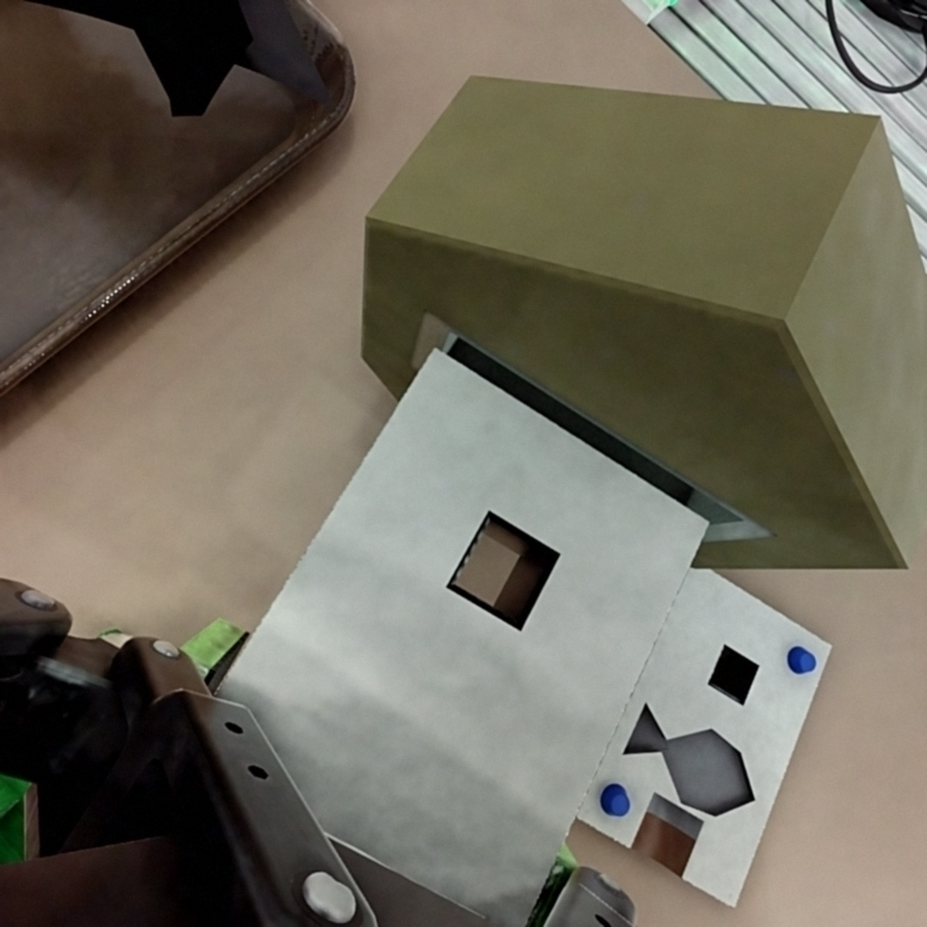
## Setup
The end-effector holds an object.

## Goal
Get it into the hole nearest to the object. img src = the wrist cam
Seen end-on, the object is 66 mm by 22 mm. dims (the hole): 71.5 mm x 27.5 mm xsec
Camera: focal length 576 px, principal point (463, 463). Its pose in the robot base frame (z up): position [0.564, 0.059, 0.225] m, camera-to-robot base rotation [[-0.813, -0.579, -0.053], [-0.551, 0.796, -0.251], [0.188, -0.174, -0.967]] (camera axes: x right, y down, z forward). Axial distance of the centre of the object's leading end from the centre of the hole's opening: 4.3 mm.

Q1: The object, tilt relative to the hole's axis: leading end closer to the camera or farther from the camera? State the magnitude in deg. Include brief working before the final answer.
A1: If it were straight, the object would be seen about 70° from end-on
It's seen about 71° from end-on
Its tail end leans 71 - 70 = 1° farther from the camera, so its leading end points closer to the camera
Final answer: Closer, 1°

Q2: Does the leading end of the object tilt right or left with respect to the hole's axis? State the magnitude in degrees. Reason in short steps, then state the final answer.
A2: Leading end at (556, 446)
50 mm back along its center line: (441, 657)
If it were straight, that would be at (439, 656)
The difference has a component of 2.6 px right
At about 5.14 px/mm, that's 2.6 / 5.14 = 0.5 mm
Its tail end leans asin(0.5 / 50) = 1° that way, so its leading end points left
Final answer: Left, 1°

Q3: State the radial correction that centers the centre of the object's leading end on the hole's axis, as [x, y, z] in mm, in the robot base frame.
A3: [-3.8, -0.2, -3.1]

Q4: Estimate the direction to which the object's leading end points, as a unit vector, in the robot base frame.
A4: [0.08, -1.00, 0.02]

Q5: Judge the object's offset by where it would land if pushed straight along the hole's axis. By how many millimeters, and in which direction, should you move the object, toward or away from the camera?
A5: 3.9 mm away from the camera

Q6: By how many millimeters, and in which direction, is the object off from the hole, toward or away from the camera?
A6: 3.9 mm toward the camera

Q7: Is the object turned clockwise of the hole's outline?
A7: Yes.

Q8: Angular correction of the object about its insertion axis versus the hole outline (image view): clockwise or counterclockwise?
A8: counterclockwise

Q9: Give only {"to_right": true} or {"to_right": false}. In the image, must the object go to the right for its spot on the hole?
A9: {"to_right": true}

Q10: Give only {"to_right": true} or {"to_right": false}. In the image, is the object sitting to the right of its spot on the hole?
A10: {"to_right": false}

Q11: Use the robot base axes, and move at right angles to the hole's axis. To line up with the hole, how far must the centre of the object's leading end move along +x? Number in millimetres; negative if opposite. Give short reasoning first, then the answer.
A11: Move right ≈ 3.1 mm, along [-0.98, -0.06, 0.21]
Move farther from the camera ≈ 3.9 mm, along [-0.21, -0.01, -0.98]
x: 3.1 × -0.98 + 3.9 × -0.21 = -3.9 mm
Final answer: -3.9
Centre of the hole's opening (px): (575, 442)
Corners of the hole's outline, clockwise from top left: (450, 331), (745, 520), (673, 529), (431, 376)
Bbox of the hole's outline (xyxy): [431, 331, 745, 529]
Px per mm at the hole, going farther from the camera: 1.6
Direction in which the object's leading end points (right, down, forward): [0.49, -0.84, 0.23]
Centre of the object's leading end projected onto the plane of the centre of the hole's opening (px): (565, 430)
